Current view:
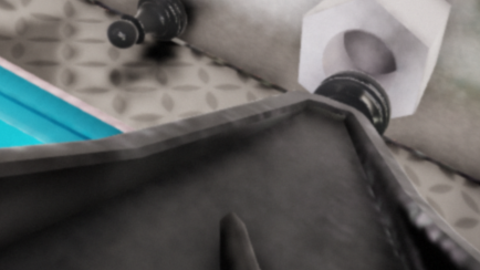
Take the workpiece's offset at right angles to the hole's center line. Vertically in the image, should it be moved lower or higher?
Higher

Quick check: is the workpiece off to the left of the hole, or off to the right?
It's off to the right.

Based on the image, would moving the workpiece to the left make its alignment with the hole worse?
No
